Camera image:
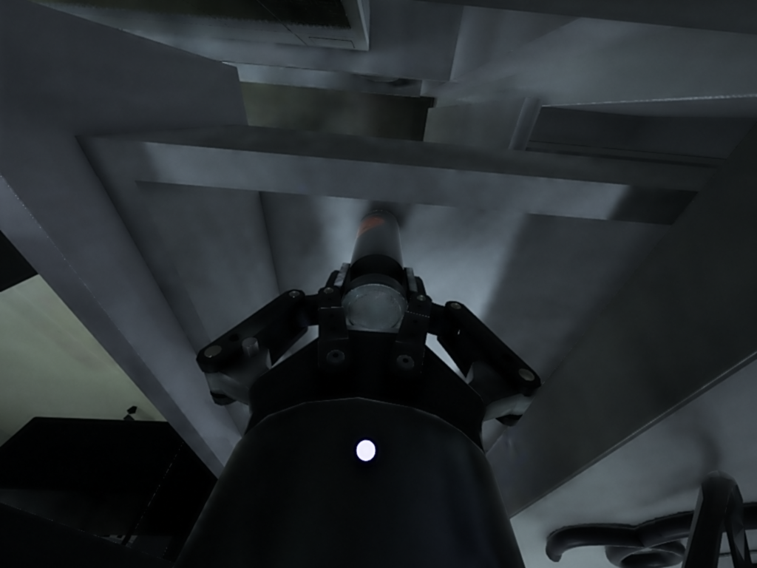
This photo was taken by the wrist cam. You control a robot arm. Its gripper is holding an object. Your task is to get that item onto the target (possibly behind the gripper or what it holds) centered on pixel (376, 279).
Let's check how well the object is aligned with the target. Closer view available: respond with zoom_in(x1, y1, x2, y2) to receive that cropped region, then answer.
zoom_in(330, 230, 440, 340)
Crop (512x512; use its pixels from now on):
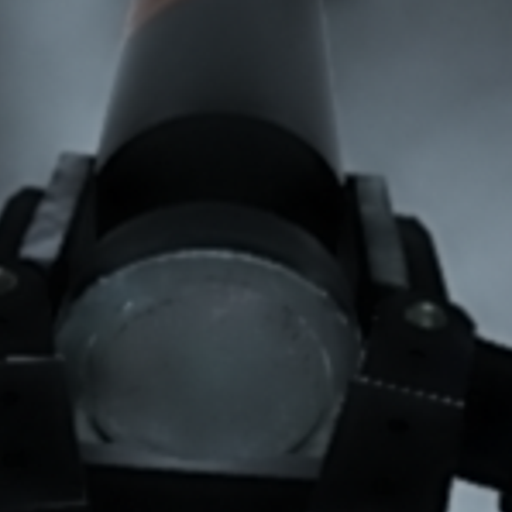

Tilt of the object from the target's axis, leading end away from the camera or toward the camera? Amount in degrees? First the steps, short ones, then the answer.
Leading end at (208, 330)
10 mm back along its center line: (206, 375)
If it were straight, that would be at (206, 379)
The difference has a component of 3.7 px toward the camera
At about 5.76 px/mm, that's 3.7 / 5.76 = 0.6 mm
Its tail end leans asin(0.6 / 10) = 3° that way, so its leading end points away from the camera
=> away, 3°

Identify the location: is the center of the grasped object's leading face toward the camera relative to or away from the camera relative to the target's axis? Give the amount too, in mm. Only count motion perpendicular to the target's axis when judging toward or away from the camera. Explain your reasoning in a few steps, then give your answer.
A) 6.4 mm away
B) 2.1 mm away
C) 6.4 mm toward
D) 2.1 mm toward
Leading end at (208, 330), target at (216, 228)
Gap along the axis ≈ 22.0 mm
Pushed straight on, it lands at (212, 239)
Its miss has a component of 11.3 px away from the camera
Scale that way ≈ 5.38 px/mm
Offset = 11.3 / 5.38 = 2.1 mm
=> B

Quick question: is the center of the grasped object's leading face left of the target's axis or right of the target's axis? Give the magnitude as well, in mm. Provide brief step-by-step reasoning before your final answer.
Leading end at (208, 330), target at (216, 228)
Gap along the axis ≈ 22.0 mm
Pushed straight on, it lands at (212, 239)
Its miss has a component of 3.5 px left
Scale that way ≈ 6.52 px/mm
Offset = 3.5 / 6.52 = 0.5 mm
=> left, 0.5 mm

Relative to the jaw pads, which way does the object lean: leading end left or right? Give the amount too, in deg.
left, 1°

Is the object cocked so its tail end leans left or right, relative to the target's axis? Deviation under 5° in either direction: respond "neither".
neither

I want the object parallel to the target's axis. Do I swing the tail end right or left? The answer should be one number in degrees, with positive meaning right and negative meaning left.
0

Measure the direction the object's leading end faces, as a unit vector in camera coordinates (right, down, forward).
[0.01, -0.52, 0.85]

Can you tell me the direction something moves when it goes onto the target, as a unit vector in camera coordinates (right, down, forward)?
[0.01, -0.58, 0.82]

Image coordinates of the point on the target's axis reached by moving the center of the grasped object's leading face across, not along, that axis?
(212, 318)
